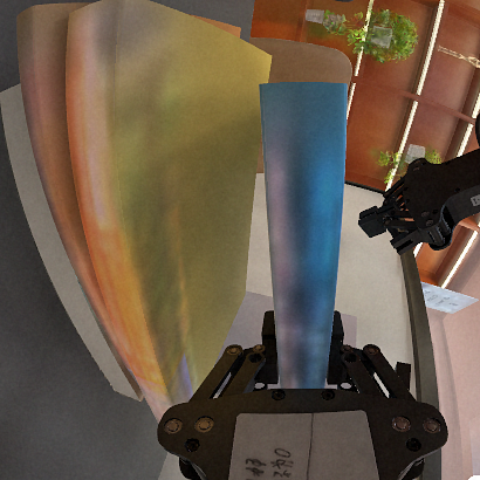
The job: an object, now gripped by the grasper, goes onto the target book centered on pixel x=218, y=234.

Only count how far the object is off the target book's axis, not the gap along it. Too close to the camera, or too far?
Too far.

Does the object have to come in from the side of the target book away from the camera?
Yes

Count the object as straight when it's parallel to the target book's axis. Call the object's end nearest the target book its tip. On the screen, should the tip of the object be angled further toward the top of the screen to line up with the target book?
Yes

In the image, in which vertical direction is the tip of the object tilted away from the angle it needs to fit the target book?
Down

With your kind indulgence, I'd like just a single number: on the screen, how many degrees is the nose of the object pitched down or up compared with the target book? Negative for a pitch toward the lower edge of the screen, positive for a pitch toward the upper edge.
-13°

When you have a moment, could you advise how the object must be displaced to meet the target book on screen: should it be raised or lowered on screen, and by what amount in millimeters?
Raised, 19.2 mm
